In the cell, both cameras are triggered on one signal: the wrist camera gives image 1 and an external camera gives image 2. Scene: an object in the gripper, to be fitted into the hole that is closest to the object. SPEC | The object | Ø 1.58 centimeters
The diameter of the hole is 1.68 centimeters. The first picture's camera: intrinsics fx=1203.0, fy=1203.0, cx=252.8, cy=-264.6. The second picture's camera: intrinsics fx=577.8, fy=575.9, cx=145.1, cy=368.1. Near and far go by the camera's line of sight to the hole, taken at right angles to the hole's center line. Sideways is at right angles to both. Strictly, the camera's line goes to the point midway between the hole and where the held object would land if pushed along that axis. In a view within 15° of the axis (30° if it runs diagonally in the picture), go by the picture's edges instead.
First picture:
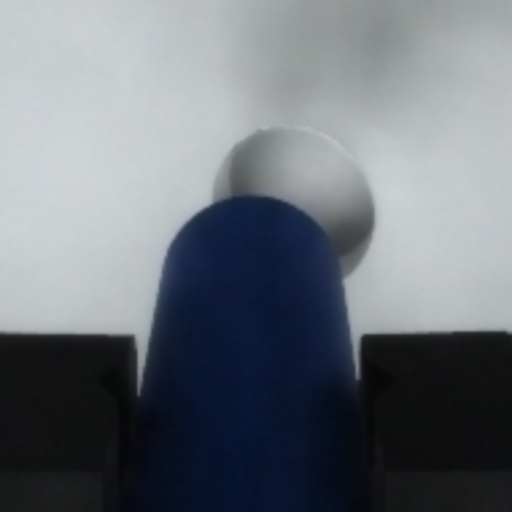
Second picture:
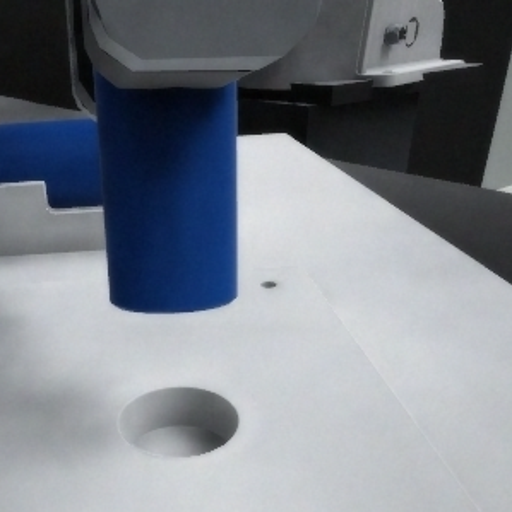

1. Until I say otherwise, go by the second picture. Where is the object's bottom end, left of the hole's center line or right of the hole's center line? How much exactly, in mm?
0.0 mm
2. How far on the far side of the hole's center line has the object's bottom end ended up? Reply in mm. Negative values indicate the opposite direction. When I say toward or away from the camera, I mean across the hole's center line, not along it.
0.0
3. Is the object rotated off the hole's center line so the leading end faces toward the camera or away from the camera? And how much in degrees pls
13° toward
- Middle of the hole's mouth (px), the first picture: (291, 209)
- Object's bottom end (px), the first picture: (251, 283)
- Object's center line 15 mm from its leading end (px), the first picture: (250, 377)
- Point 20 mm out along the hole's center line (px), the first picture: (246, 292)
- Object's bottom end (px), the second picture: (173, 300)
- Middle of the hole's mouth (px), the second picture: (177, 418)
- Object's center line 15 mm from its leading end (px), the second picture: (168, 174)
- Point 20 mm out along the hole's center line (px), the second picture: (172, 286)
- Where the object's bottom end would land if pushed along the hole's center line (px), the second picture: (178, 418)
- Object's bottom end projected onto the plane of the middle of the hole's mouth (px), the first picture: (292, 209)
